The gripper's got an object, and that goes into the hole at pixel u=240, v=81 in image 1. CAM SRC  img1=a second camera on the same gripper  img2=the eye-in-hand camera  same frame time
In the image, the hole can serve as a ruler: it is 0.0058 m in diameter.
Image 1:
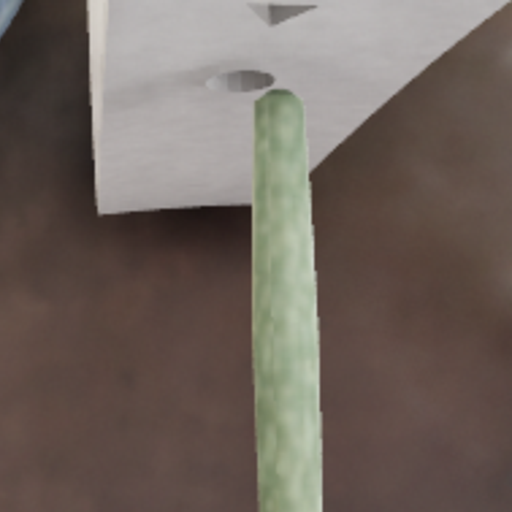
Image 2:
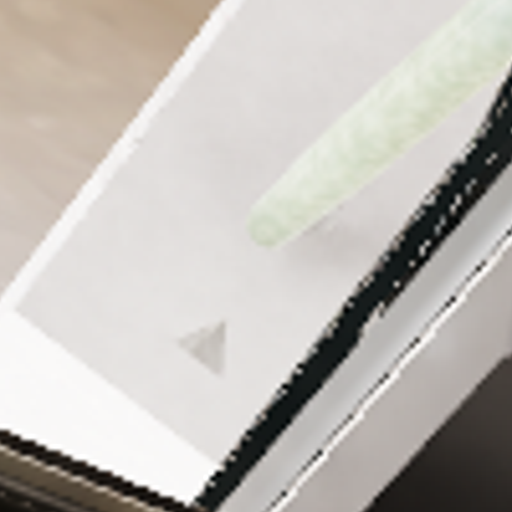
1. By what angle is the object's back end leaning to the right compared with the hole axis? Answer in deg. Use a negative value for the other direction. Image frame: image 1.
-1
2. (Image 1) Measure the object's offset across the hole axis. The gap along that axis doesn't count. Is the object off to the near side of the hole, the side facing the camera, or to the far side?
near
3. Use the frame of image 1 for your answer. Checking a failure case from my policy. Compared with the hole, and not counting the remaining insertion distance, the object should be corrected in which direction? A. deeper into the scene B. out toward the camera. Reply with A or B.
A
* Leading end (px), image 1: (278, 92)
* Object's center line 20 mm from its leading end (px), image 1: (284, 315)
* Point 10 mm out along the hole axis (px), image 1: (246, 181)
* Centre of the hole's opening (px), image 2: (308, 200)
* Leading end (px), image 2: (265, 228)
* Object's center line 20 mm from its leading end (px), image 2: (352, 152)
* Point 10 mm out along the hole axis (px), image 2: (348, 161)
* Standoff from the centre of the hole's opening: 0.33 cm
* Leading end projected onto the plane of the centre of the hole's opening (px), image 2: (252, 240)
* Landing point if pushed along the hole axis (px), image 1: (276, 58)
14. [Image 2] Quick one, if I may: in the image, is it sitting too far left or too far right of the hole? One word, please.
left
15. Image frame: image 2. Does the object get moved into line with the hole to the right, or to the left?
right
